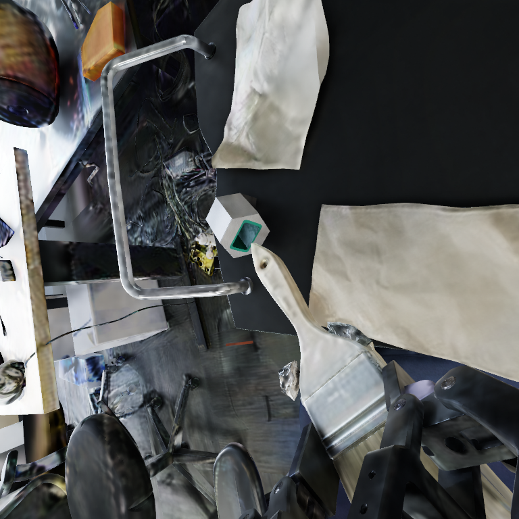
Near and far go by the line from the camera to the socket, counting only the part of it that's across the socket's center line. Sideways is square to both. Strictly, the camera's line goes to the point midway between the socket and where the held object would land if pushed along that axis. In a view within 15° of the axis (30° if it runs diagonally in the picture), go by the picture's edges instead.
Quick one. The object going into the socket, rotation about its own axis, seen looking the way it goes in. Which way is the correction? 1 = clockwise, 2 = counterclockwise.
2
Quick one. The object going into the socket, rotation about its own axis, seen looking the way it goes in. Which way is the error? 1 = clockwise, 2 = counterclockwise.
1
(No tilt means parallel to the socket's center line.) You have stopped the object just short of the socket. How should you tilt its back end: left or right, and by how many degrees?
Right, 3°
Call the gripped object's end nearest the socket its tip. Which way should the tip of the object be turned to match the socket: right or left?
Left
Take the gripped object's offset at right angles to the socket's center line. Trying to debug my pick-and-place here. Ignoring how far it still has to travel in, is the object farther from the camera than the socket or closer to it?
Farther
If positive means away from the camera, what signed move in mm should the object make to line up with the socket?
-4.5 mm
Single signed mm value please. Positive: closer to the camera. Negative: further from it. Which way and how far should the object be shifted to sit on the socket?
4.5
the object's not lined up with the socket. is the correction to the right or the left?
to the left
